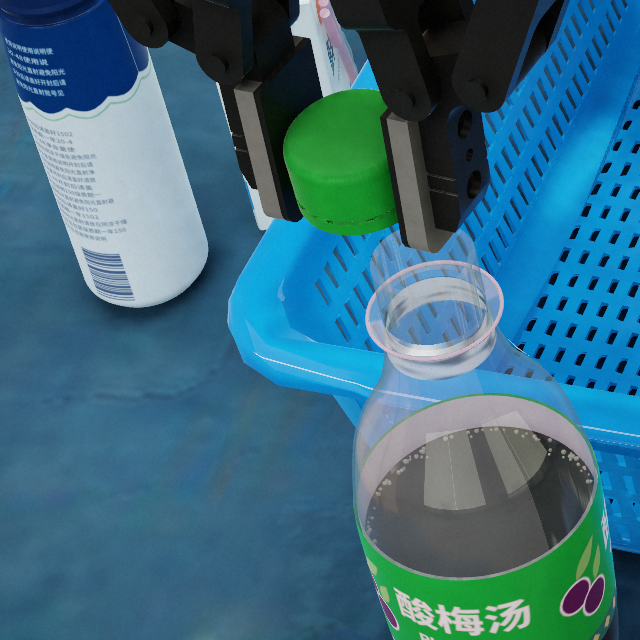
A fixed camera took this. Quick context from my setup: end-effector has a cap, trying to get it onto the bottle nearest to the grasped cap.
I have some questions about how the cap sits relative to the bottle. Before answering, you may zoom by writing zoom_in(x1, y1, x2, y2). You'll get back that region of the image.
zoom_in(230, 60, 610, 440)
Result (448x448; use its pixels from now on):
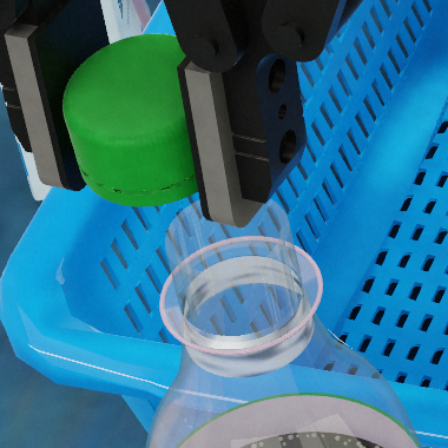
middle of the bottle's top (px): (226,234)
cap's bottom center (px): (158,148)
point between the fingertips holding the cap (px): (160,152)
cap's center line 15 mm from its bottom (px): (140,91)
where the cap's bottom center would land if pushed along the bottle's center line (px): (187,266)
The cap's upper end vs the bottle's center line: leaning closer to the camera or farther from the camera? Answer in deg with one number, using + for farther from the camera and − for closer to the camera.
-2
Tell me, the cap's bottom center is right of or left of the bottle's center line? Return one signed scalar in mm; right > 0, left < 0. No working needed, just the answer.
-8.9
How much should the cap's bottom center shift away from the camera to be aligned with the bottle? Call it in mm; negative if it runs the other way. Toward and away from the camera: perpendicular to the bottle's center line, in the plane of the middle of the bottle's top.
6.3
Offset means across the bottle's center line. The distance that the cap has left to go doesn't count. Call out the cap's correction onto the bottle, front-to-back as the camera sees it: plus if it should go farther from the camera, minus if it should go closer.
+6.3 mm
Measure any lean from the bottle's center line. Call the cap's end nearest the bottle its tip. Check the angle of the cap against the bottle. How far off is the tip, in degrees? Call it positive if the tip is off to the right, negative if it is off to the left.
+3°
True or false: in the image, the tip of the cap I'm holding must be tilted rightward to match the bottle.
False
